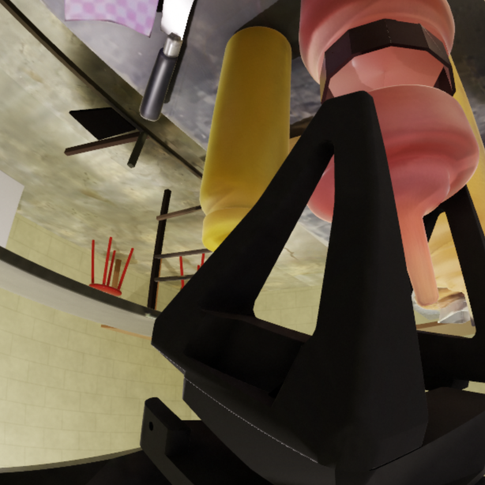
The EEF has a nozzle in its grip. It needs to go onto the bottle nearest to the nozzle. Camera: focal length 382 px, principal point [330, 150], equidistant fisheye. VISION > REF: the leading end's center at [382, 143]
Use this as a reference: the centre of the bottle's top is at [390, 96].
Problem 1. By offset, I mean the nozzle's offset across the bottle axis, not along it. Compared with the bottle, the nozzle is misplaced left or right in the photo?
Left

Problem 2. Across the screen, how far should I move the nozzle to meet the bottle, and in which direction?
5.6 mm to the right

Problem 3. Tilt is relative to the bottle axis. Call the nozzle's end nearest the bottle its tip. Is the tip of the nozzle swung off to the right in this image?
No.

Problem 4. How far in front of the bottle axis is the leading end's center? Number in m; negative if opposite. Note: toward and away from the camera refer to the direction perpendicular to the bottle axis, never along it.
0.0018

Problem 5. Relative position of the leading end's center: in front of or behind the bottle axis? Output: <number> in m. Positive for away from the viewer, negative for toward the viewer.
-0.0018

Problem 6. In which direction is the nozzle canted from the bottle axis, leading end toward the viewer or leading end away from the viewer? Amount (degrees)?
1.3 degrees away

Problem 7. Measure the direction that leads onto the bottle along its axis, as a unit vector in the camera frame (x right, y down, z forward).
[-0.05, -0.82, 0.57]

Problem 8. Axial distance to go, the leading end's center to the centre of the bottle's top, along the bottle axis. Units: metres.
0.0214 m

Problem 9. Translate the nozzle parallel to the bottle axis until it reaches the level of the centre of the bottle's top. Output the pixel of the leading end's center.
[374, 95]
